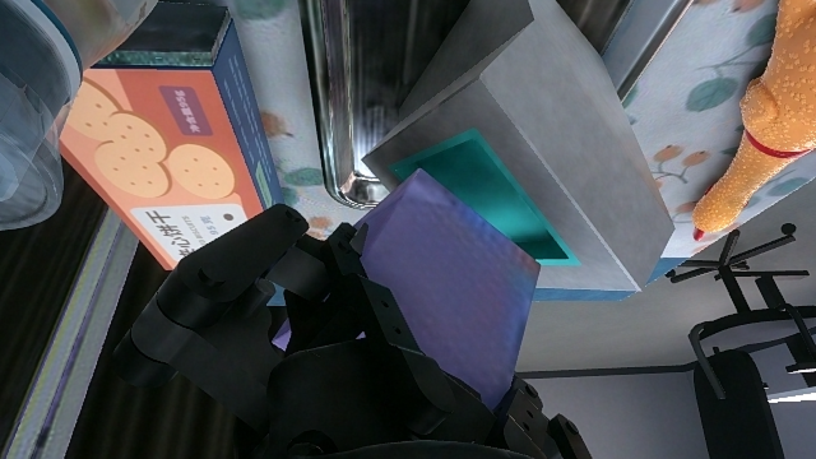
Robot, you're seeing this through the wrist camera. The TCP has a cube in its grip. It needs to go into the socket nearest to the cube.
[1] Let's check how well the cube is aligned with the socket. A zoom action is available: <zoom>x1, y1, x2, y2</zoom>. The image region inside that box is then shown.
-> <zoom>290, 60, 640, 410</zoom>
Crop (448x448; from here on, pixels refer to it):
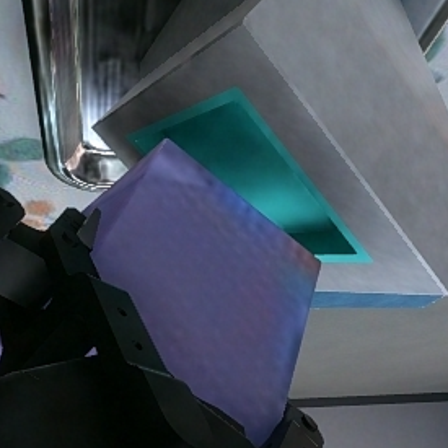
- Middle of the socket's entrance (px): (234, 191)
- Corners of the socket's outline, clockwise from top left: (135, 141), (230, 91), (358, 254), (237, 259)
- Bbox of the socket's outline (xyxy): [135, 91, 358, 259]
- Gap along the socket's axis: 25.7 mm
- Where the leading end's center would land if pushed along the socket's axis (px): (225, 191)
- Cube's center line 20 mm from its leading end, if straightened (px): (154, 275)
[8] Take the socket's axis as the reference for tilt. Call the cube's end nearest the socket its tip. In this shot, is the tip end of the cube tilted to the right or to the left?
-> It's tilted to the left.
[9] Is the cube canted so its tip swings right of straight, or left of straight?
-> Left
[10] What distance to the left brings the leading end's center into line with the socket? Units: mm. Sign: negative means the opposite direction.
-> -3.1
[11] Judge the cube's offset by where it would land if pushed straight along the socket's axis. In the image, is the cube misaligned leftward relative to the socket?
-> Yes
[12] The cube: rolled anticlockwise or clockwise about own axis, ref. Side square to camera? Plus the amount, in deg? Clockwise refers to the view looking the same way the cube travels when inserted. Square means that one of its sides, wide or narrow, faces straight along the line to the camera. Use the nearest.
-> 19 degrees clockwise
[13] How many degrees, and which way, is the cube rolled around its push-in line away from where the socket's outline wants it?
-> 9° counterclockwise.
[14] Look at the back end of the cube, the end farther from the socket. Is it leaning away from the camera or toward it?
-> Toward it
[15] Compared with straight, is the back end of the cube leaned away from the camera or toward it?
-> Toward the camera
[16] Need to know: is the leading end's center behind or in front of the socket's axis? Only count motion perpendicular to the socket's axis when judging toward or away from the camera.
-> Behind
